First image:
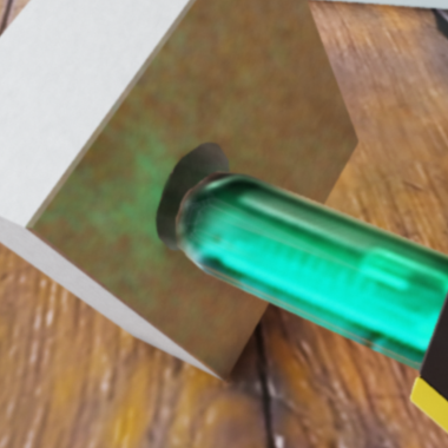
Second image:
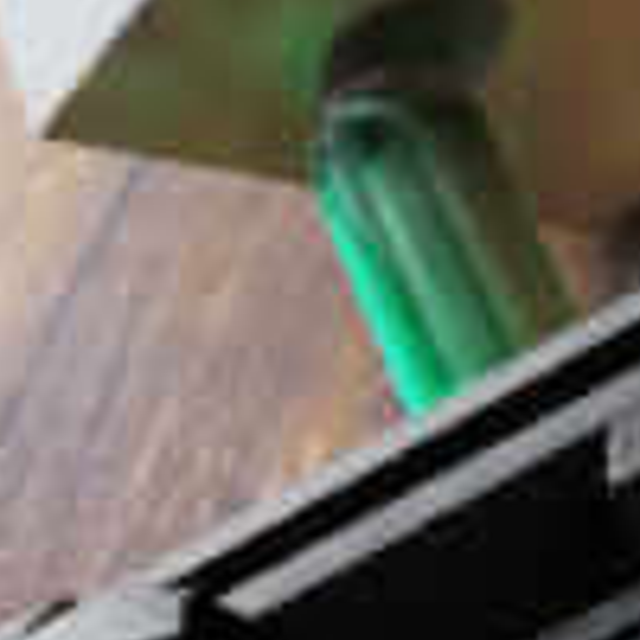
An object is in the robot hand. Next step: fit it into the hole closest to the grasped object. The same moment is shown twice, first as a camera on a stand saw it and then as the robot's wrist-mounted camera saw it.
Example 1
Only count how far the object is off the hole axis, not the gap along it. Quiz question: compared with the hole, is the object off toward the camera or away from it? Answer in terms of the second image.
Toward it
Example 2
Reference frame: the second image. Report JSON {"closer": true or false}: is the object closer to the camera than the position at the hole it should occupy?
{"closer": true}
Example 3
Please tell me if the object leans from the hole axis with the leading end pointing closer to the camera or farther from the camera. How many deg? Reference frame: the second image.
closer, 1.9°
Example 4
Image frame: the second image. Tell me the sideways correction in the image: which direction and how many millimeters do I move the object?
Right, 5.8 mm
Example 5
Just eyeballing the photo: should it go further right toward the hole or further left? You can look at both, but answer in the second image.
It should go further right.
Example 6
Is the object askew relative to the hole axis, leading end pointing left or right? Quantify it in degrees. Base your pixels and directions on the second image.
left, 0.9°
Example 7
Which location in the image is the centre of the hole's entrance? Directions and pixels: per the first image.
(194, 196)
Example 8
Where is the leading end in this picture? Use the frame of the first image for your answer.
(191, 207)
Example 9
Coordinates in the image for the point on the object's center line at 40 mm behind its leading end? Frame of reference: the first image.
(391, 294)
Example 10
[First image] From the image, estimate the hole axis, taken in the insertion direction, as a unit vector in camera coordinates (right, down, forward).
[-0.89, -0.31, 0.34]
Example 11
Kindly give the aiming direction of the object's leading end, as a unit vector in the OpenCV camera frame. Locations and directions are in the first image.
[-0.89, -0.33, 0.31]
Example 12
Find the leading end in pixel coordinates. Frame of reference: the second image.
(372, 95)
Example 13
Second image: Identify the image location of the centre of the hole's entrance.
(416, 52)
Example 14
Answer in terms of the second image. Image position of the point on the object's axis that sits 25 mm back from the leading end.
(467, 300)
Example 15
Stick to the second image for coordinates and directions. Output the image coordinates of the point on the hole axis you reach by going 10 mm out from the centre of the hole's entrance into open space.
(451, 128)
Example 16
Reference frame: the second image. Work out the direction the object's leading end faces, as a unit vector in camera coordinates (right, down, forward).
[-0.38, -0.85, 0.36]
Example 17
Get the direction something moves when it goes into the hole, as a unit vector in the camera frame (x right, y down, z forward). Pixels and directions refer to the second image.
[-0.37, -0.85, 0.39]
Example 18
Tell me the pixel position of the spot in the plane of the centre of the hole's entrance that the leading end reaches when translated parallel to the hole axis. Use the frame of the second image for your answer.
(359, 65)
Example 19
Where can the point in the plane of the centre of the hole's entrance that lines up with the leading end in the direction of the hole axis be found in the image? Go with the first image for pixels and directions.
(174, 200)
